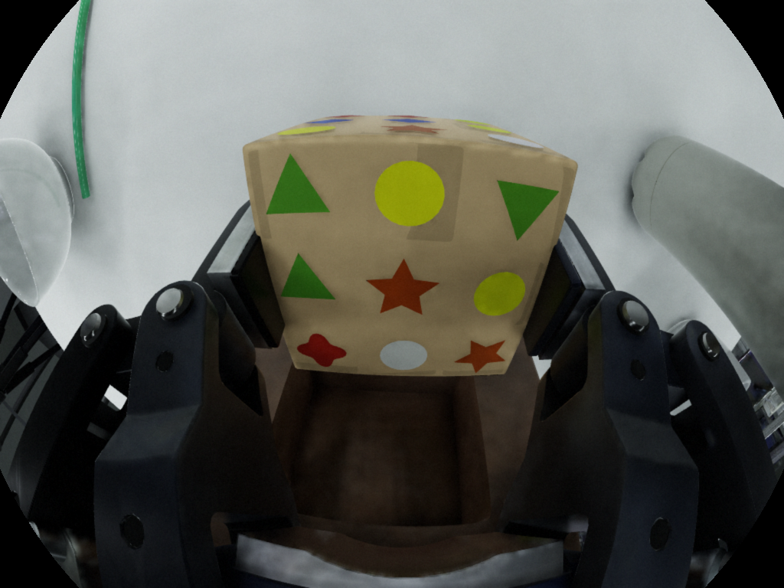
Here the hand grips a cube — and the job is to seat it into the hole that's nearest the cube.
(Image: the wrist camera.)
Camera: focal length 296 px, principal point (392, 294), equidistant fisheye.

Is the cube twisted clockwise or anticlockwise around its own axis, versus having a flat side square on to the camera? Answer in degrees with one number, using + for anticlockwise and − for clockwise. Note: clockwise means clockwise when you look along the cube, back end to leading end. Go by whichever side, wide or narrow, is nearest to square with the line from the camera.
2
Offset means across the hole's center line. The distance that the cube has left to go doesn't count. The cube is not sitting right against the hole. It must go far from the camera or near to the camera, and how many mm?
Near to the camera, by 30 mm.
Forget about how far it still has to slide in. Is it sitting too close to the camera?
No
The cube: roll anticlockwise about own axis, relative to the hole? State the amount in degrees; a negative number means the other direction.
1
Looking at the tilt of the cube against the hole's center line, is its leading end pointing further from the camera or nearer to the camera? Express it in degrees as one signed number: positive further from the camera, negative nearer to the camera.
-1
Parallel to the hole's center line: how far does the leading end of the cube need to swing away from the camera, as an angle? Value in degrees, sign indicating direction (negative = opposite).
1
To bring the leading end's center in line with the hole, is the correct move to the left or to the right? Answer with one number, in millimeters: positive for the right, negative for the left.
-5
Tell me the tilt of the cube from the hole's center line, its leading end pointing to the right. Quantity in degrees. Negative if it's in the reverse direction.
1
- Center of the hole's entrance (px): (377, 421)
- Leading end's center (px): (400, 309)
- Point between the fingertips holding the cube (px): (404, 203)
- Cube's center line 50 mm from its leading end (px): (409, 140)
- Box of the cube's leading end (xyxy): [294, 262, 503, 378]
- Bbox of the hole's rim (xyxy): [250, 337, 492, 521]
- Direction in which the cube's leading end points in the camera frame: [-0.03, 0.79, 0.61]
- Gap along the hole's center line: 16 mm
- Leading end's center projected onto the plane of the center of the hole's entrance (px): (397, 343)
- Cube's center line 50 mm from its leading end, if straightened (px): (412, 140)
